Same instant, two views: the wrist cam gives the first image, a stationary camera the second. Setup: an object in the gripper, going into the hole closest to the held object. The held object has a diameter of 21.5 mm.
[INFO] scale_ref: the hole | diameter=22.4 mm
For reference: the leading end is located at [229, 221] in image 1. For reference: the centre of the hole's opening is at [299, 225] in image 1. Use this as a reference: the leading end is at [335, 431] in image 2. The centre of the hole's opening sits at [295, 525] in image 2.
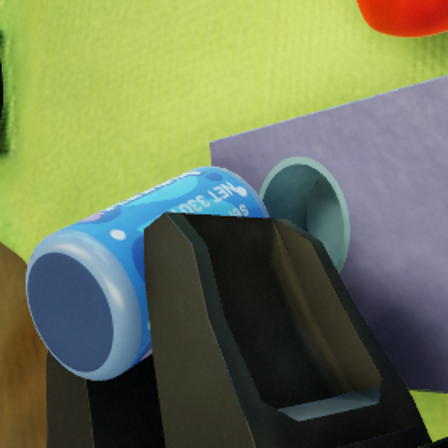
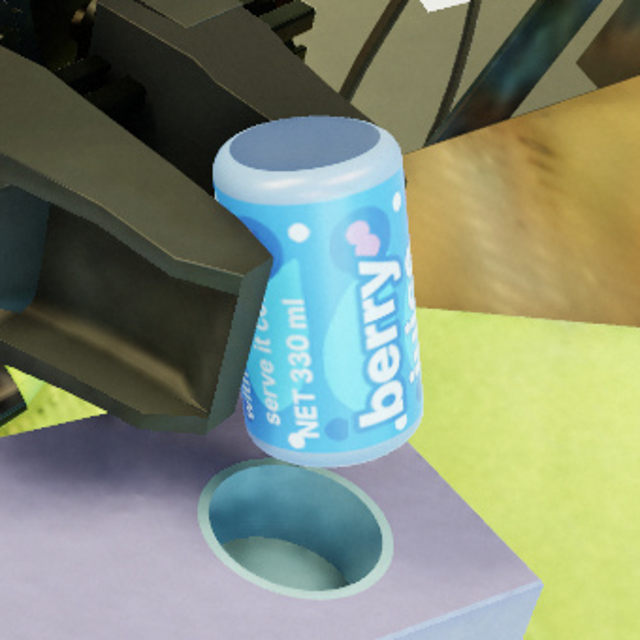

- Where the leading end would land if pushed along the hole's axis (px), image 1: [296, 217]
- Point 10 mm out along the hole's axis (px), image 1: [258, 228]
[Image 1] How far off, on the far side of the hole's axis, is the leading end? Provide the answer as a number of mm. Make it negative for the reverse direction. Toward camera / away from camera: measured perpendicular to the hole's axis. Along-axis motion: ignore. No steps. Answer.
0.7
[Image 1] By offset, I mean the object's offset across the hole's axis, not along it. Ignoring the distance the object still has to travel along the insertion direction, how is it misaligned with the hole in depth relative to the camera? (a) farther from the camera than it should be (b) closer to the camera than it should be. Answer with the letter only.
a
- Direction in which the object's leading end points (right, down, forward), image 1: [0.59, -0.18, 0.79]
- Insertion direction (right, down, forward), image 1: [0.78, 0.07, 0.62]
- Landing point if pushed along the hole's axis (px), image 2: [306, 531]
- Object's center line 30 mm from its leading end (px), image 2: [309, 200]
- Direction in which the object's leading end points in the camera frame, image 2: [0.11, 0.93, 0.34]
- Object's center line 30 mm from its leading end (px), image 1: [106, 292]
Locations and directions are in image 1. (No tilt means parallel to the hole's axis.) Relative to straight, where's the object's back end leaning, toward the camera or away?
It's leaning toward the camera.
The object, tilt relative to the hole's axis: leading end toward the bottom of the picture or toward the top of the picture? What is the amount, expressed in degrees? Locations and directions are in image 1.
Up, 17°
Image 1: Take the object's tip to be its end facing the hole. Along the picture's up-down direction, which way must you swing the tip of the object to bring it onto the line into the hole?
Downward
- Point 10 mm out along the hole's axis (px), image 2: [313, 463]
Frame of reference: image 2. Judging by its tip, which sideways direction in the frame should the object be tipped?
Left
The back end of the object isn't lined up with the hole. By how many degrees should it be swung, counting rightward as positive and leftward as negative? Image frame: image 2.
+20°
